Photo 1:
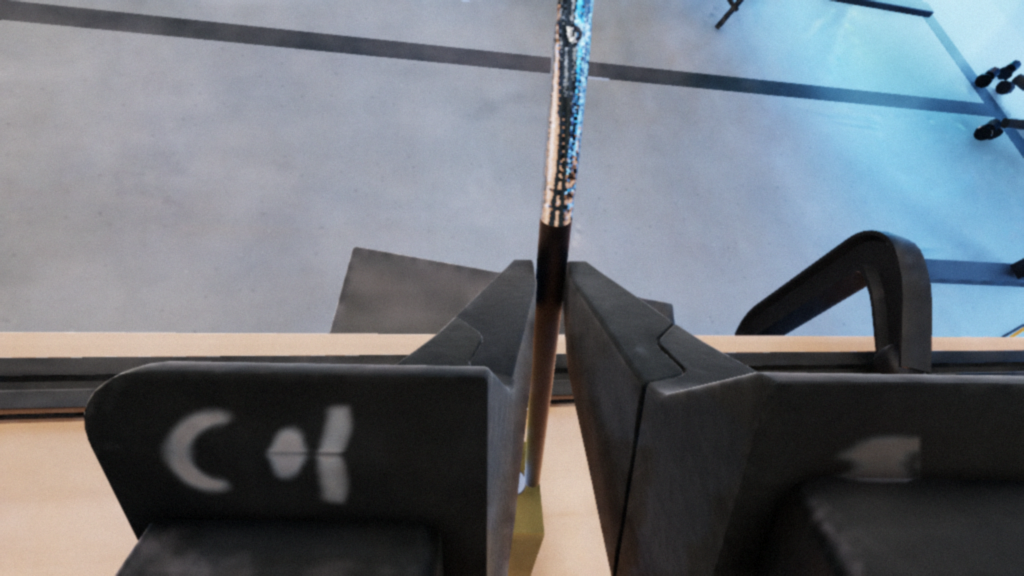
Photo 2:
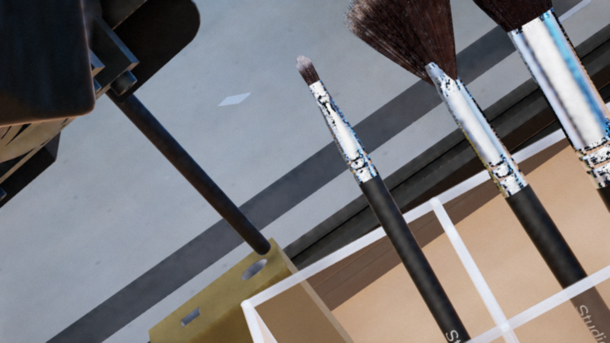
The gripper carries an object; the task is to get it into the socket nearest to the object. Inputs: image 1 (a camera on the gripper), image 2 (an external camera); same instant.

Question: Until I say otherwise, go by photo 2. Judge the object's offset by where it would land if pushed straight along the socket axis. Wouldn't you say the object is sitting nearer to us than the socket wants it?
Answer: Yes
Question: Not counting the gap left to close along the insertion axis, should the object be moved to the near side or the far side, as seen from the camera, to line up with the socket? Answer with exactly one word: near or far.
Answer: far
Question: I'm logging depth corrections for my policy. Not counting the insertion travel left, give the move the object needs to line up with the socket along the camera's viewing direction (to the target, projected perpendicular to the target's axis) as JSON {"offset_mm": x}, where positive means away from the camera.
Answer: {"offset_mm": 1.8}
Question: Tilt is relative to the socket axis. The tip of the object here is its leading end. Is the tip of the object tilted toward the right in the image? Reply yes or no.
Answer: yes
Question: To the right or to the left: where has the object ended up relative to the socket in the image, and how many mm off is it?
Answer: To the right, 6.1 mm
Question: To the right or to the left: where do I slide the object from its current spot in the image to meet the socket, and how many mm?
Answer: To the left, 6.1 mm
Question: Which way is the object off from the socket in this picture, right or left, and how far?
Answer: Right, 6.1 mm
